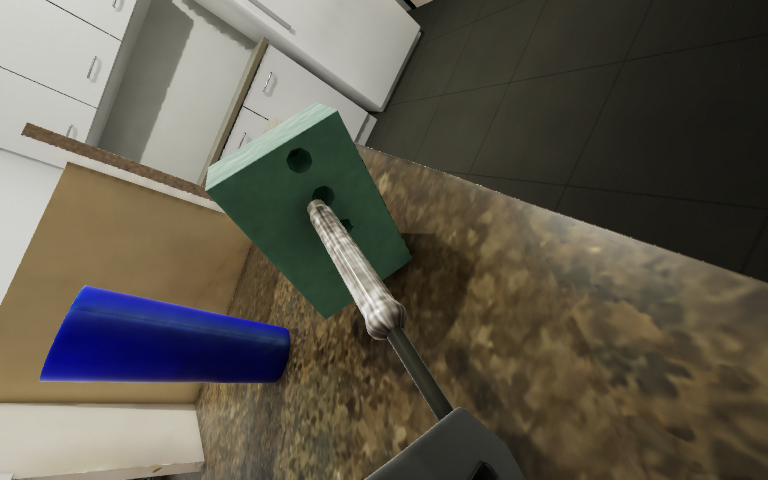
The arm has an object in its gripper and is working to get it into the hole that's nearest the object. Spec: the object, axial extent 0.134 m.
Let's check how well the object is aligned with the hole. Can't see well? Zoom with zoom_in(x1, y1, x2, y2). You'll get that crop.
zoom_in(250, 160, 350, 260)
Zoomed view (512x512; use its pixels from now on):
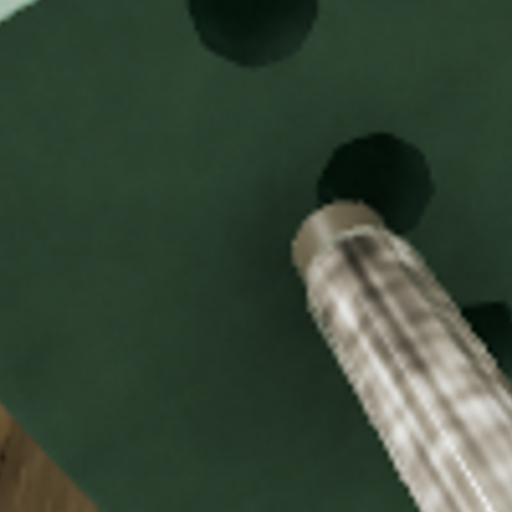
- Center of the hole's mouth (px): (375, 190)
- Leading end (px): (335, 236)
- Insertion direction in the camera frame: [-0.42, -0.45, 0.79]
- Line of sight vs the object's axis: 37 degrees
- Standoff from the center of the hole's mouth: 11.2 mm
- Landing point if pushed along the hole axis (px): (307, 194)
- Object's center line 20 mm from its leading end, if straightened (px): (396, 327)
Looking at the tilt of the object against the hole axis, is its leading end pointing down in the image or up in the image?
Up
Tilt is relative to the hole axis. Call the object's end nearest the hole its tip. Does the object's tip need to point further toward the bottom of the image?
Yes
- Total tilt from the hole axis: 12 degrees
